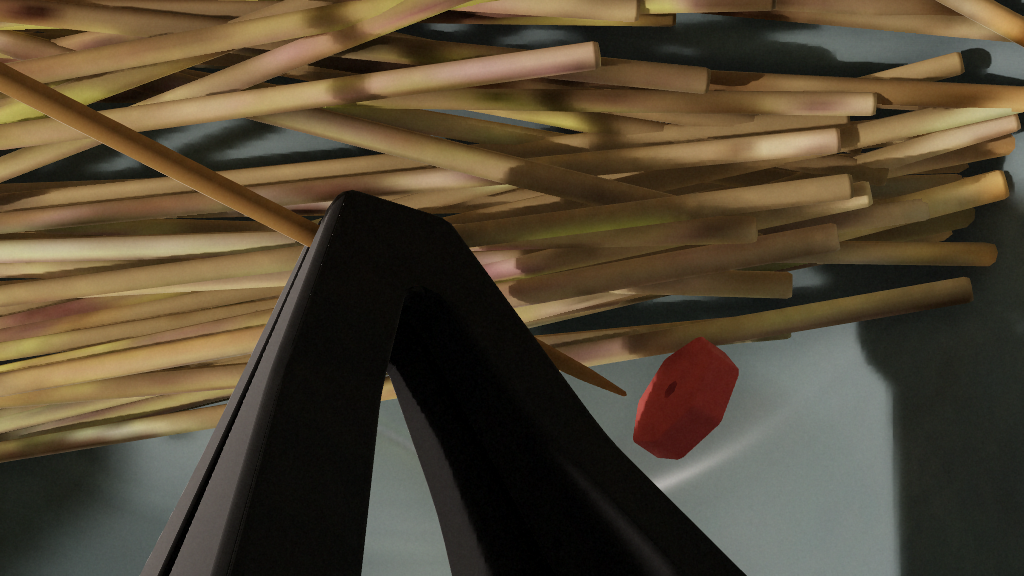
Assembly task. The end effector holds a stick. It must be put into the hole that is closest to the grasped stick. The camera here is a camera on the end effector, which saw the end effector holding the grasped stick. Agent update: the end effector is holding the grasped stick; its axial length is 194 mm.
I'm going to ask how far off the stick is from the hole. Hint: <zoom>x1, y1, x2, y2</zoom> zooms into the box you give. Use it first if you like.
<zoom>530, 270, 720, 460</zoom>
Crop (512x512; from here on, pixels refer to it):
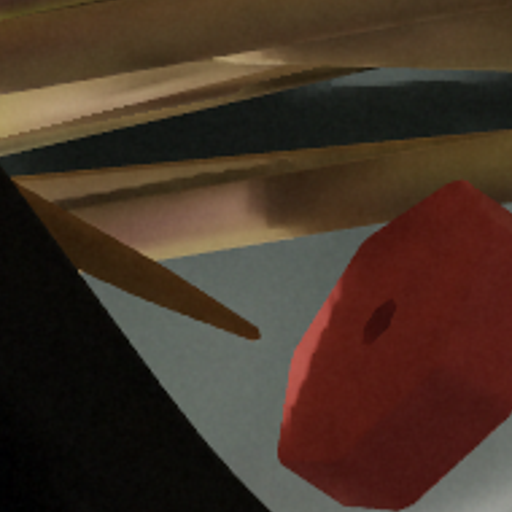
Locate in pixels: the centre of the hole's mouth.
(378, 321)
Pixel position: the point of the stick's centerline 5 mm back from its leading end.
(170, 291)
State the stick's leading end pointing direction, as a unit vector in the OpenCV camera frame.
[0.83, 0.44, 0.34]
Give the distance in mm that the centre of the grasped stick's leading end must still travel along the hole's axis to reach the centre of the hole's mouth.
3.0 mm
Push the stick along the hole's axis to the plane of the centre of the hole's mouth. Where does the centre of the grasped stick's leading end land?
(313, 373)
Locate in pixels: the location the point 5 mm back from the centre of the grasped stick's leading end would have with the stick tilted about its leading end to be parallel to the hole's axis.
(172, 277)
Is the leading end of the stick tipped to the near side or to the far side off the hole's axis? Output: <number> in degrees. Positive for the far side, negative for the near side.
+6
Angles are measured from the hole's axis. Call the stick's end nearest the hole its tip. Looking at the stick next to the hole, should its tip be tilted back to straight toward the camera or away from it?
Its tip should be tilted back toward the camera.
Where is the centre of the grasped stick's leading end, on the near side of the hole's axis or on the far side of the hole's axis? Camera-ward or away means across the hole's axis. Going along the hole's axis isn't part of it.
Far side
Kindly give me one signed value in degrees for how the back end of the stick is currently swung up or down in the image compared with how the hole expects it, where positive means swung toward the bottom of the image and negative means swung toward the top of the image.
+6°
